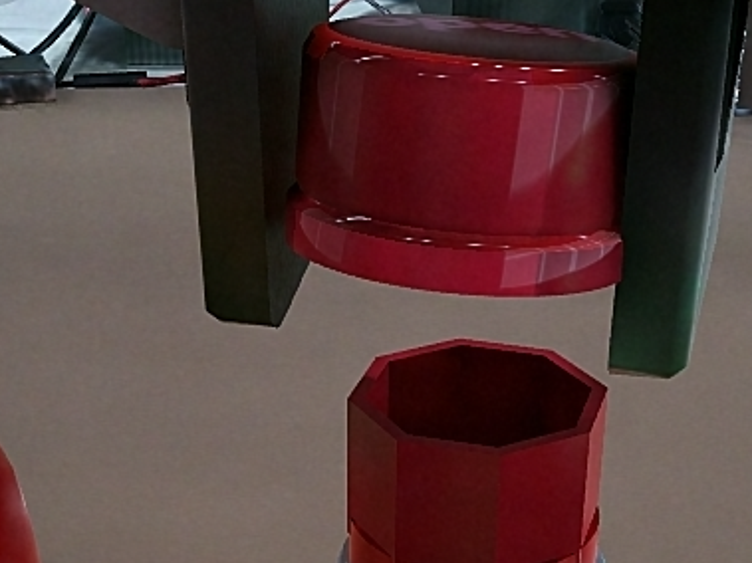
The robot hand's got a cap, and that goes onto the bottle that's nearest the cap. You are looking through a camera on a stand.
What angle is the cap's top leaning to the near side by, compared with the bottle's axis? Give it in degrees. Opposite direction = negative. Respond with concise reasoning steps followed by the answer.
Leading end at [457, 248]
10 mm back along its center line: [469, 129]
If it were straight, that would be at [461, 132]
The difference has a component of 5.2 px to the far side
At about 3.81 px/mm, that's 5.2 / 3.81 = 1.4 mm
Its top leans asin(1.4 / 10) = 8° that way, so its leading end points to the near side
=> -8

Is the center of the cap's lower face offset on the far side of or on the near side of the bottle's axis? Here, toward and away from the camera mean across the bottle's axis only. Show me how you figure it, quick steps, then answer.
Leading end at [457, 248], bottle at [478, 392]
Gap along the axis ≈ 16.4 mm
Pushed straight on, it lands at [451, 421]
Its miss has a component of 29.2 px to the near side
Scale that way ≈ 4.98 px/mm
Offset = 29.2 / 4.98 = 5.9 mm
=> near side

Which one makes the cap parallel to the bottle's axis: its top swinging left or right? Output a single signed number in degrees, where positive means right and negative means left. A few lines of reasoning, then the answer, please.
Leading end at [457, 248]
10 mm back along its center line: [469, 129]
If it were straight, that would be at [461, 132]
The difference has a component of 8.2 px right
At about 12.28 px/mm, that's 8.2 / 12.28 = 0.7 mm
Its top leans asin(0.7 / 10) = 4° that way, so its leading end points left
=> -4

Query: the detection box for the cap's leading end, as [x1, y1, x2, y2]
[284, 207, 629, 297]

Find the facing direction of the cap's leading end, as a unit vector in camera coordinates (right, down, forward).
[-0.08, 0.92, 0.39]
